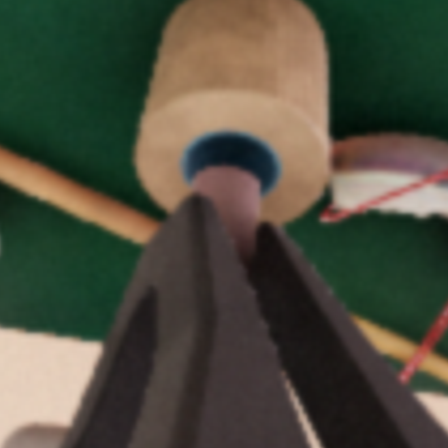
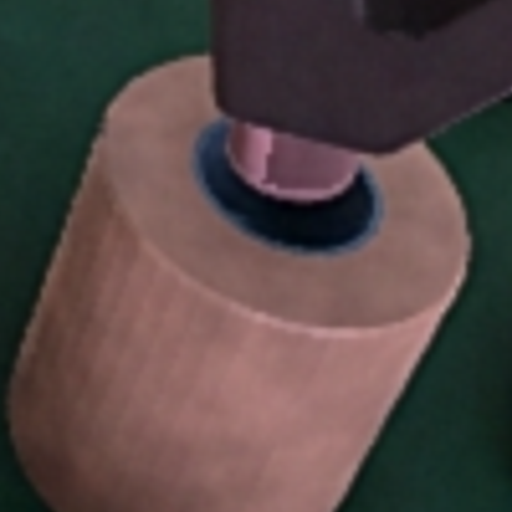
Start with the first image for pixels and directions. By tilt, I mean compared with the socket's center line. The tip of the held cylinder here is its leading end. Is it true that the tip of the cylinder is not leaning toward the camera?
No
